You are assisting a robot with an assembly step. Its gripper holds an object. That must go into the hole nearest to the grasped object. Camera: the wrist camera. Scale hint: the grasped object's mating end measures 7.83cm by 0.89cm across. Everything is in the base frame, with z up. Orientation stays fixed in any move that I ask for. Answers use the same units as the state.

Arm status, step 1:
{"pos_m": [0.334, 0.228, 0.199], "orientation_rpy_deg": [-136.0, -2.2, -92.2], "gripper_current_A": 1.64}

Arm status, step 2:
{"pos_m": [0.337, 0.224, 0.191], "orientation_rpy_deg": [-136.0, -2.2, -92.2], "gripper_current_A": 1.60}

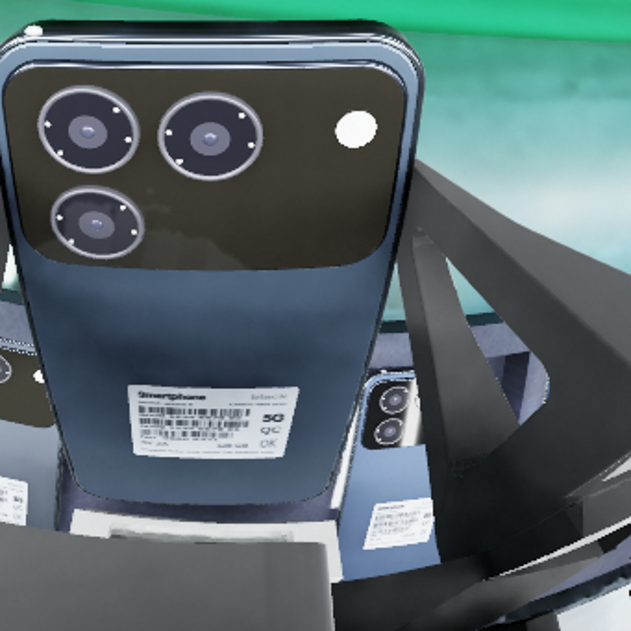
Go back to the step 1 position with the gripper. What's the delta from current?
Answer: [-0.003, 0.004, 0.008]
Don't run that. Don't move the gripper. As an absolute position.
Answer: [0.337, 0.224, 0.191]
